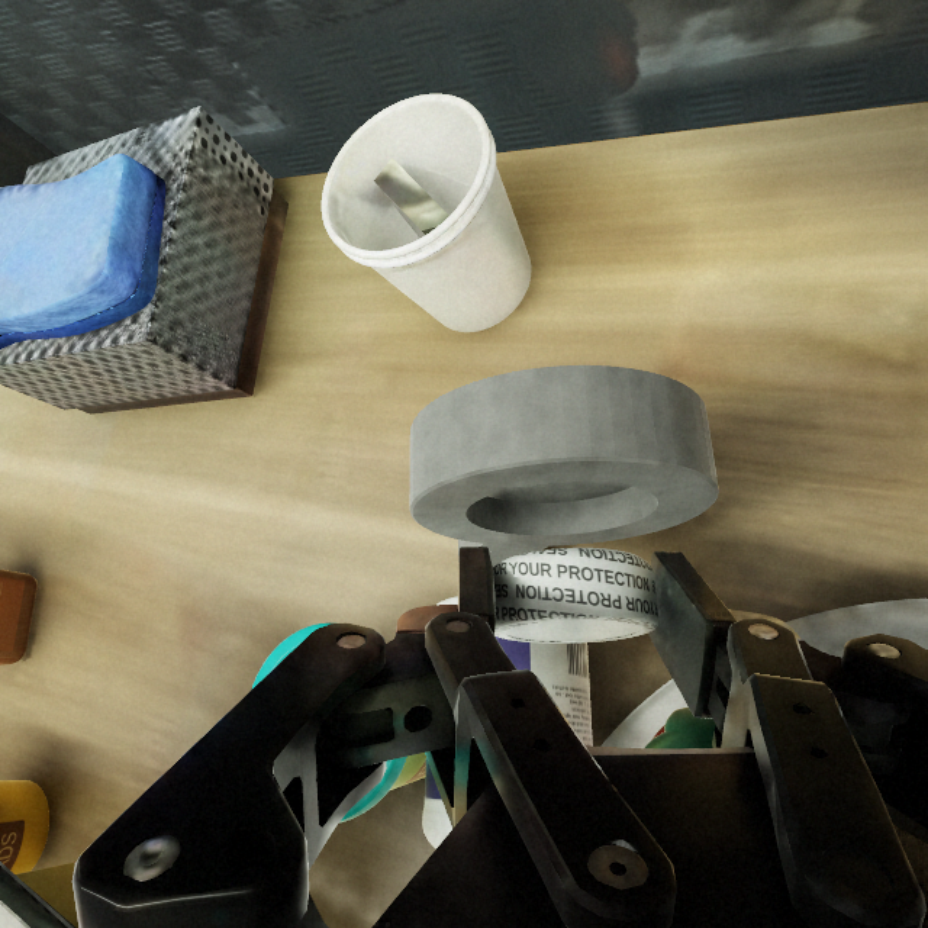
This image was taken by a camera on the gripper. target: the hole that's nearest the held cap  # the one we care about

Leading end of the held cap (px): [568, 567]
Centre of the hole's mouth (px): [560, 512]
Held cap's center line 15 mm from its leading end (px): [572, 630]
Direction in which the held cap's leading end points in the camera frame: [-0.01, -0.92, 0.39]
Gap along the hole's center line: 12.4 mm
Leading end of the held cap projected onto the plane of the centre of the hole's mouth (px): [564, 518]
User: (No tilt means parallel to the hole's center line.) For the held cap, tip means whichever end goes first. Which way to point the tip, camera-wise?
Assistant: Toward the camera.
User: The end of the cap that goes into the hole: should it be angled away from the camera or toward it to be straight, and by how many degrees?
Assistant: Toward the camera, 2.9°
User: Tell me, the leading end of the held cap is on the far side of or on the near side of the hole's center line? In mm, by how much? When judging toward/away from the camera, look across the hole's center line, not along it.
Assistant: Far side, 6.1 mm
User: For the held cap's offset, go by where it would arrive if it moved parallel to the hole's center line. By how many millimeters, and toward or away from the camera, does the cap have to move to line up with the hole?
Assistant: 6.1 mm toward the camera.
